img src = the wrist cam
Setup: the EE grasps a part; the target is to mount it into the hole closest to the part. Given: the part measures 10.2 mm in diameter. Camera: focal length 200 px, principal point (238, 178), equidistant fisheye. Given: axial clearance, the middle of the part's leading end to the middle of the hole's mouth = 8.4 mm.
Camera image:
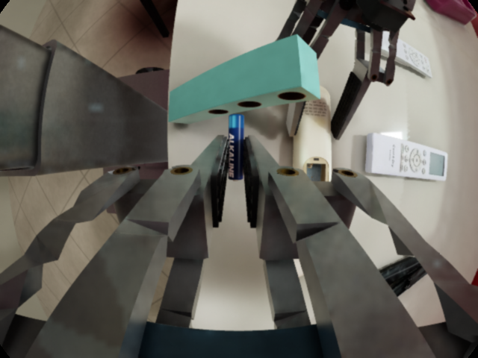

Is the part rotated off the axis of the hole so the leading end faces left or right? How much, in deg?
0°

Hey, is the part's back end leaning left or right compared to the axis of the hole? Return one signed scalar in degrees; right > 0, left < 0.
0

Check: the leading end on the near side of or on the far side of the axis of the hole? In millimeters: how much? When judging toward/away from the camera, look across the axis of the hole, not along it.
Unclear from this view: somewhere between 9.0 mm to the near side and 3.0 mm to the far side. I'd look again from closer, or from another side.

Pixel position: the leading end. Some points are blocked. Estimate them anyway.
(236, 115)

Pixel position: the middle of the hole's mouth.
(249, 104)

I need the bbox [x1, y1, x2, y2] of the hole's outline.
[238, 101, 261, 107]

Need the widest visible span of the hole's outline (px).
23 px

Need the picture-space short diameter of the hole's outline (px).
6 px

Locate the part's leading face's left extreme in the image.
(228, 115)

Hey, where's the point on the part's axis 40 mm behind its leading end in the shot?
(235, 174)

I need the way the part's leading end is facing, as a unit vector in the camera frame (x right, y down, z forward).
[0.01, -0.99, -0.12]

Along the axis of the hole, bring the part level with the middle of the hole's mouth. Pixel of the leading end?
(236, 103)
